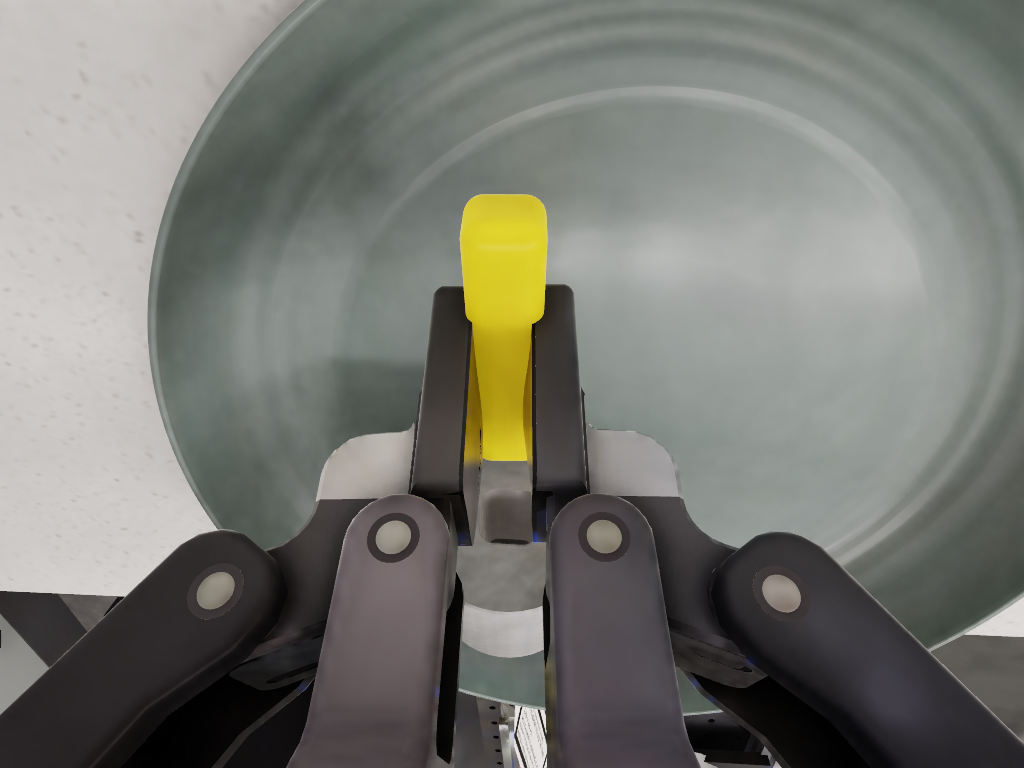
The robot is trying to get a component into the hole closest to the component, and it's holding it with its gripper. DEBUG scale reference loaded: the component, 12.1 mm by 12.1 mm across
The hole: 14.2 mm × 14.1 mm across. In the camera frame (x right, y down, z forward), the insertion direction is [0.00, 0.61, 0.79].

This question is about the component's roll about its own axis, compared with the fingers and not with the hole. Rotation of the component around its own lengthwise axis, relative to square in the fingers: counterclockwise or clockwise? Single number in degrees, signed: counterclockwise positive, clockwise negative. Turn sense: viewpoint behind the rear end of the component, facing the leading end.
-1
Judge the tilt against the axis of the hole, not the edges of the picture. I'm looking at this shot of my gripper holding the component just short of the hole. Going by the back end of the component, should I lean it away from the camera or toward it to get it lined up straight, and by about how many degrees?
Toward the camera, 5°
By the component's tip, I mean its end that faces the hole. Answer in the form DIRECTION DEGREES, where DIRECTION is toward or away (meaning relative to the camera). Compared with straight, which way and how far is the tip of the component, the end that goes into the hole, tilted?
toward 5
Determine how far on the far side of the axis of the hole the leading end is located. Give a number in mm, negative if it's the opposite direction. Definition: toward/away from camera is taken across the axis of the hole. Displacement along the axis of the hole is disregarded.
3
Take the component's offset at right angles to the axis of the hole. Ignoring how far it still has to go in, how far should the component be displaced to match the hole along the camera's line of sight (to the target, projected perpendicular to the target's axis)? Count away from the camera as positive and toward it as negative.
-3 mm
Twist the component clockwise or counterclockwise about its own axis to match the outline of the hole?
clockwise
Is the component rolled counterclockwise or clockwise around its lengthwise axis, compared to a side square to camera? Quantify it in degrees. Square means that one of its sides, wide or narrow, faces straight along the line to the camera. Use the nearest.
2 deg clockwise
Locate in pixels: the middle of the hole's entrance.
(508, 516)
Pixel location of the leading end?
(507, 442)
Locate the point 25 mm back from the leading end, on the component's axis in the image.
(506, 354)
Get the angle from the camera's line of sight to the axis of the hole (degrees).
25
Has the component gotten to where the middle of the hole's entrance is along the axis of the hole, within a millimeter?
no
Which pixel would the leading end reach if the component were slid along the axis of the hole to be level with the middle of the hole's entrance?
(508, 506)
